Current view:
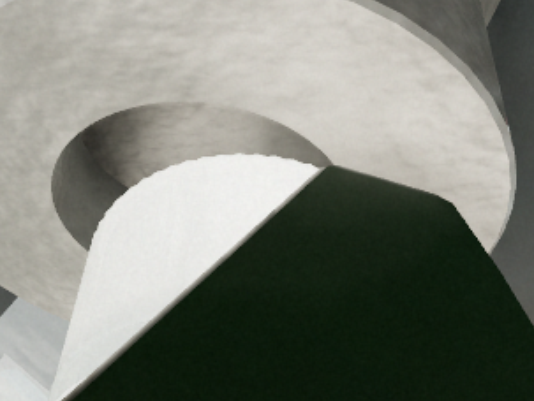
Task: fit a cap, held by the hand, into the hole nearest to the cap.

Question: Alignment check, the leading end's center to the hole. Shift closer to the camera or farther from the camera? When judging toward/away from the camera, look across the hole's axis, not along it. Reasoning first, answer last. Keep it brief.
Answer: Leading end at [248, 266], hole at [198, 210]
Gap along the axis ≈ 8.8 mm
Pushed straight in, it lands at [252, 196]
Its miss has a component of 19.0 px closer to the camera
Scale that way ≈ 5.77 px/mm
Offset = 19.0 / 5.77 = 3.3 mm
=> farther
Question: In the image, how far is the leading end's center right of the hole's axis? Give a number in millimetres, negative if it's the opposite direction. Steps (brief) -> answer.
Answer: Leading end at [248, 266], hole at [198, 210]
Gap along the axis ≈ 8.8 mm
Pushed straight in, it lands at [252, 196]
Its miss has a component of 52.6 px right
Scale that way ≈ 9.36 px/mm
Offset = 52.6 / 9.36 = 5.6 mm
=> 5.6
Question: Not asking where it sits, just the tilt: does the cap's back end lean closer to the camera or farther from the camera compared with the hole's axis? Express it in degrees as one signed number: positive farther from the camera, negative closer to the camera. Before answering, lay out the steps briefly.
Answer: If it were straight, the cap would be seen about 56° from end-on
It's seen about 50° from end-on
Its back end leans 56 - 50 = 6° closer to the camera, so its leading end points farther from the camera
=> -6
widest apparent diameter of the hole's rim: 300 px
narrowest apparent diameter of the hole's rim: 189 px
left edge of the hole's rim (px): [48, 196]
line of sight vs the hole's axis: 53°
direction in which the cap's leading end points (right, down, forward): [0.10, -0.65, 0.75]
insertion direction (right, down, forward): [0.11, -0.73, 0.67]
